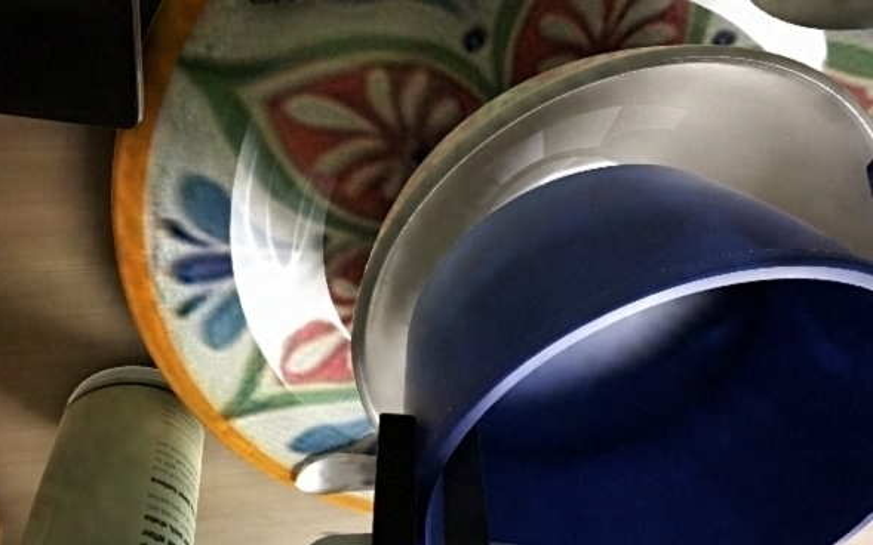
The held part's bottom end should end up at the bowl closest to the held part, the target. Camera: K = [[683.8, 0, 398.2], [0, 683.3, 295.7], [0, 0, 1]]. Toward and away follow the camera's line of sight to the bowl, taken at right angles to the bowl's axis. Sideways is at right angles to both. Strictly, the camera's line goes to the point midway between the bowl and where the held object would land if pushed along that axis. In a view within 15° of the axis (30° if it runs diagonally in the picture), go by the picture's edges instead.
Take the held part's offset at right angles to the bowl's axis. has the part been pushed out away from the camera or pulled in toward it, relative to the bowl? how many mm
pulled in toward the camera, 9 mm
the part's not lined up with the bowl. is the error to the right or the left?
to the left
